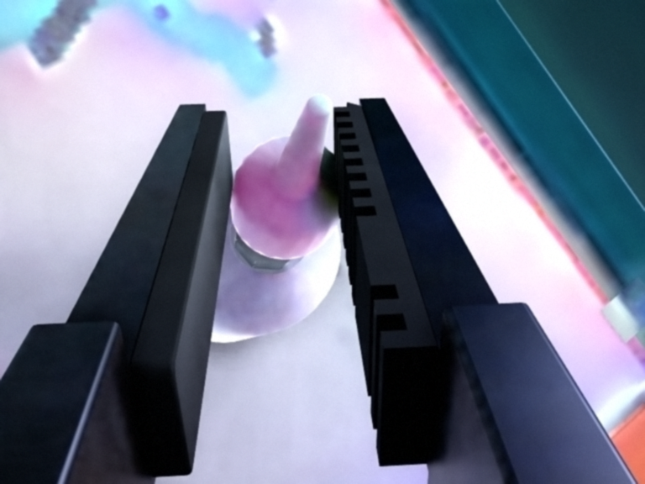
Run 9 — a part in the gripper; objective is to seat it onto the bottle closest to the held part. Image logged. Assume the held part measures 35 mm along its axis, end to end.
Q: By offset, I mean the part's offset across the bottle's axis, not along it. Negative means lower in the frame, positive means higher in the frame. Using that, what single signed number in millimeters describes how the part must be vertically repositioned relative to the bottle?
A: -0.9 mm

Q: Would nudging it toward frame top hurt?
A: Yes

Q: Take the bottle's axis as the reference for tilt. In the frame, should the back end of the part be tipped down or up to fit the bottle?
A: down

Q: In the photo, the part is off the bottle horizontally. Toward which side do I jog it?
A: The left side

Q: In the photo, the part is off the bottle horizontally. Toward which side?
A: The right side
